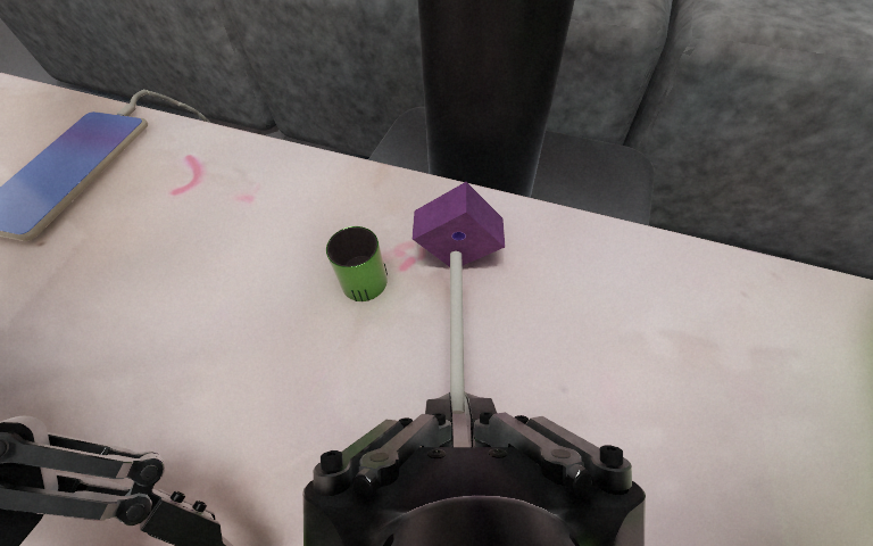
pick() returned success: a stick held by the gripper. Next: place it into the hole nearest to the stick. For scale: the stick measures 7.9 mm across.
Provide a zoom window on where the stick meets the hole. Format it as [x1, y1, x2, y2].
[390, 220, 510, 340]
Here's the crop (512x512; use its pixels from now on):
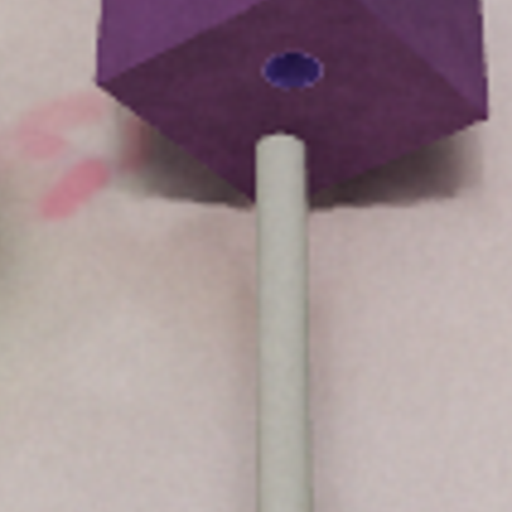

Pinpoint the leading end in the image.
(280, 146)

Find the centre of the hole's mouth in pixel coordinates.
(292, 70)

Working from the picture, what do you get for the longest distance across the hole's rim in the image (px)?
54 px

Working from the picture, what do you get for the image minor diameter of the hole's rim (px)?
34 px

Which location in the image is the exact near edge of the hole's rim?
(292, 53)

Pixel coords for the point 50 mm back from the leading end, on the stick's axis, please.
(283, 432)

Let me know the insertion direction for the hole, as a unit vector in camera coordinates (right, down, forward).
[0.03, -0.83, 0.56]

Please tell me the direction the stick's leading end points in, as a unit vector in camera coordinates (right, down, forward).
[0.02, -0.84, 0.54]

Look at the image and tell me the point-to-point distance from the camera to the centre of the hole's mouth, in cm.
27.8 cm

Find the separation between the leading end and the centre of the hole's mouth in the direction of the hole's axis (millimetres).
13 mm

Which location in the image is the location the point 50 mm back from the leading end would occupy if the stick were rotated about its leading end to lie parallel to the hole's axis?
(278, 428)

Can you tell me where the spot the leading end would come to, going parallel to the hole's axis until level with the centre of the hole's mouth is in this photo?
(281, 83)

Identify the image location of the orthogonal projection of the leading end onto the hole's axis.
(292, 134)

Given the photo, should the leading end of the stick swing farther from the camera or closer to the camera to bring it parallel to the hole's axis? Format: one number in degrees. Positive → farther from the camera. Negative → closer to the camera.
1

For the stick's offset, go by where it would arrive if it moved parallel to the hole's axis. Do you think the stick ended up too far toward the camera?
No

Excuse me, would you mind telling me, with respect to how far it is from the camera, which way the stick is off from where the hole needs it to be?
Too far from the camera

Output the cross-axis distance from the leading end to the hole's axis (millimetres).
4 mm
